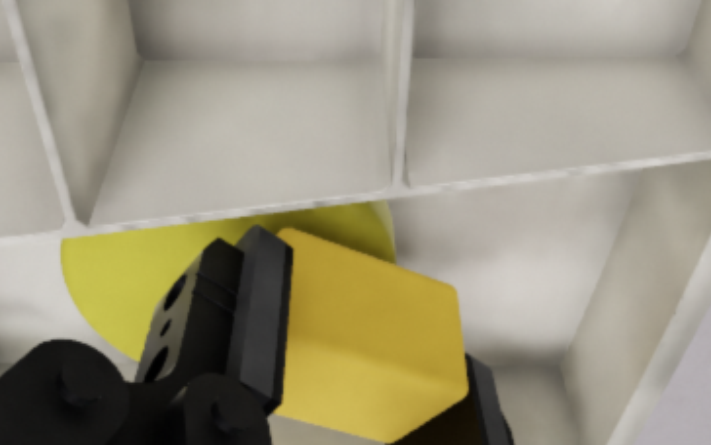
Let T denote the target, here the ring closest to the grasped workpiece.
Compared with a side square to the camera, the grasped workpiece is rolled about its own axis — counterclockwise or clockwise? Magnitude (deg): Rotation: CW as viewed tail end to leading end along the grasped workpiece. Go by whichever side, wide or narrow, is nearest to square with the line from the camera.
clockwise, 31 degrees

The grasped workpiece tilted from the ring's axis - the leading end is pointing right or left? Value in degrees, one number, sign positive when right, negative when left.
-1

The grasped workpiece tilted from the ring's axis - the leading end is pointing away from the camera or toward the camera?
toward

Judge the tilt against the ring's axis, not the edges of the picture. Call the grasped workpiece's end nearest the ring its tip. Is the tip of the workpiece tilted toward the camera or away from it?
toward

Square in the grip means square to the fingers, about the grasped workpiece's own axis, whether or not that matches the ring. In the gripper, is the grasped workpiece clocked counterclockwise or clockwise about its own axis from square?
counterclockwise

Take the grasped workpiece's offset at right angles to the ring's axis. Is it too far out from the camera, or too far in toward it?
Too far in toward the camera, 8.4 mm.

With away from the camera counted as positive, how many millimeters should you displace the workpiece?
8.4 mm

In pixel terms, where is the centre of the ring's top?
(227,288)

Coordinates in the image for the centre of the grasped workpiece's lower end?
(340,287)

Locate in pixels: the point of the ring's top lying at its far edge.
(227,390)

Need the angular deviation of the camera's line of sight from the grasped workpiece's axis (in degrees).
55 degrees

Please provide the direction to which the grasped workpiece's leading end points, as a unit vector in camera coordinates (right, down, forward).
[0.03, -0.79, 0.62]

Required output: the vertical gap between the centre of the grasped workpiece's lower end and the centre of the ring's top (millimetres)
6.0 mm

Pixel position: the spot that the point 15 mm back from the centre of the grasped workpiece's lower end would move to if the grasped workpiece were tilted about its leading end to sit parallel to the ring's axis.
(341,350)

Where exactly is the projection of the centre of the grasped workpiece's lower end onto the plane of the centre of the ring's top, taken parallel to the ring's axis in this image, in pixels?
(340,264)

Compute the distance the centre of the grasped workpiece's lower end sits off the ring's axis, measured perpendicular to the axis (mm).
22.7 mm
